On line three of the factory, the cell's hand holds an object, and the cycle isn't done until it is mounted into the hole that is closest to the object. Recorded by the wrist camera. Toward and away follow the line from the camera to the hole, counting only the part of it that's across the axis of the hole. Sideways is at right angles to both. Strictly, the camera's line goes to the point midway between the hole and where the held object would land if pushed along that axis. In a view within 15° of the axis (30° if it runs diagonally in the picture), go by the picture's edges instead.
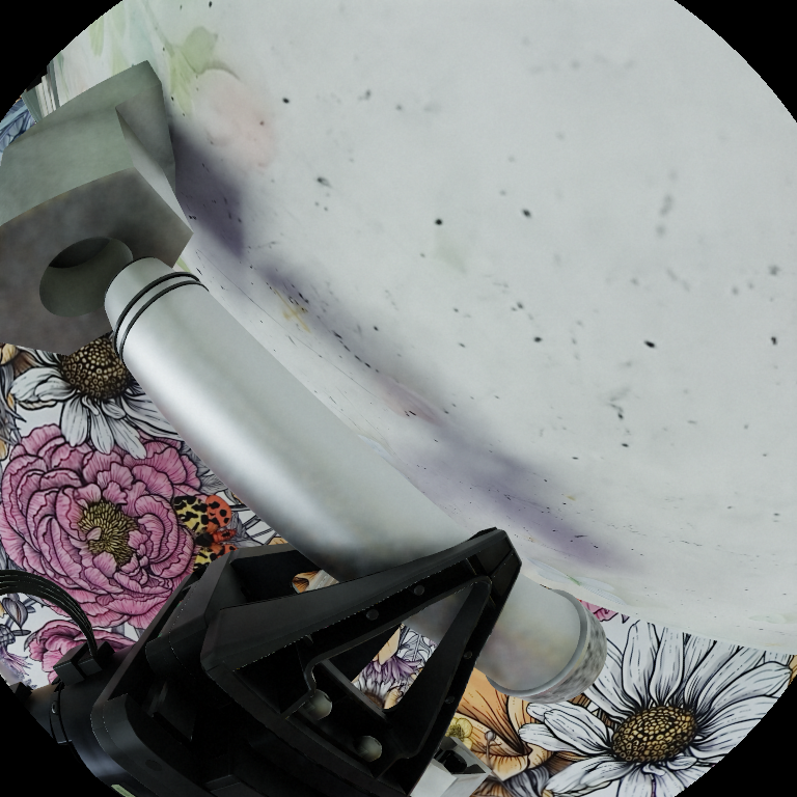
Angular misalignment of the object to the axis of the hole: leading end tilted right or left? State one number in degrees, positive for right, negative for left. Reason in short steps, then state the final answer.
Leading end at [133, 286]
50 mm back along its center line: [225, 395]
If it were straight, that would be at [197, 417]
The difference has a component of 34.4 px right
At about 3.43 px/mm, that's 34.4 / 3.43 = 10.0 mm
Its tail end leans asin(10.0 / 50) = 12° that way, so its leading end points left
So: -12
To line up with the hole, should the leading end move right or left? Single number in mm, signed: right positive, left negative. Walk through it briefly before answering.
Leading end at [133, 286], hole at [87, 279]
Gap along the axis ≈ 10.6 mm
Pushed straight in, it lands at [125, 265]
Its miss has a component of 42.0 px right
Scale that way ≈ 2.88 px/mm
Offset = 42.0 / 2.88 = 14.6 mm
So: -14.6
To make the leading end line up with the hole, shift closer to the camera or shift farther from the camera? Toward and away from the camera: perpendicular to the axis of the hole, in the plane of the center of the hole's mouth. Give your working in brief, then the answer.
Leading end at [133, 286], hole at [87, 279]
Gap along the axis ≈ 10.6 mm
Pushed straight in, it lands at [125, 265]
Its miss has a component of 4.1 px farther from the camera
Scale that way ≈ 1.92 px/mm
Offset = 4.1 / 1.92 = 2.1 mm
So: Closer
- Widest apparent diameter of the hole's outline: 103 px
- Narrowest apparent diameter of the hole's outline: 68 px
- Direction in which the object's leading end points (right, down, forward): [-0.71, -0.69, -0.13]
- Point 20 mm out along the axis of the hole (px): [101, 326]
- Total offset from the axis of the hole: 14.7 mm
